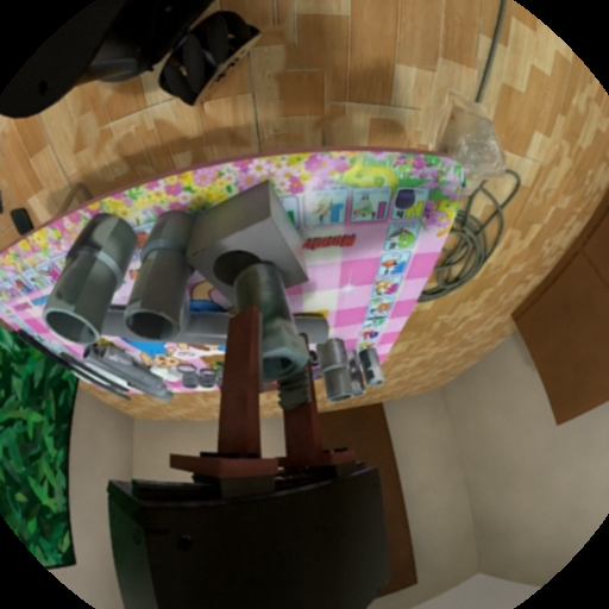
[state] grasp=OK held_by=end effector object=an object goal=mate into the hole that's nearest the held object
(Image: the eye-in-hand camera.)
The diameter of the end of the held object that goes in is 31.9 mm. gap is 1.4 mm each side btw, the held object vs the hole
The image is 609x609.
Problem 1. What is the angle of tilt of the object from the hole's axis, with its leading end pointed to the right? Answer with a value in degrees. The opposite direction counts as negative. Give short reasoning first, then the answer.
Leading end at [257, 282]
50 mm back along its center line: [270, 344]
If it were straight, that would be at [261, 350]
The difference has a component of 9.0 px to the right
At about 1.82 px/mm, that's 9.0 / 1.82 = 4.9 mm
Its rear end leans asin(4.9 / 50) = 6° that way, so its leading end points to the left
Answer: -6

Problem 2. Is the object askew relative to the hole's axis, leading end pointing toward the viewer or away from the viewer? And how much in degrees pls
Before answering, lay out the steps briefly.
Leading end at [257, 282]
50 mm back along its center line: [270, 344]
If it were straight, that would be at [261, 350]
The difference has a component of 4.5 px toward the viewer
At about 0.83 px/mm, that's 4.5 / 0.83 = 5.4 mm
Its rear end leans asin(5.4 / 50) = 6° that way, so its leading end points away from the viewer
Answer: Away, 6°

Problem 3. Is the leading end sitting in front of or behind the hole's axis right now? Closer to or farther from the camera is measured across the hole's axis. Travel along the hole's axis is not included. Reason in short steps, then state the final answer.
Leading end at [257, 282], hole at [238, 269]
Gap along the axis ≈ 7.3 mm
Pushed straight in, it lands at [257, 274]
Its miss has a component of 5.0 px away from the viewer
Scale that way ≈ 1.03 px/mm
Offset = 5.0 / 1.03 = 4.9 mm
Answer: Behind
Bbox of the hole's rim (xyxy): [212, 250, 264, 286]
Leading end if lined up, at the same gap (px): [238, 277]
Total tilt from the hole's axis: 8°
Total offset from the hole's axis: 13.9 mm
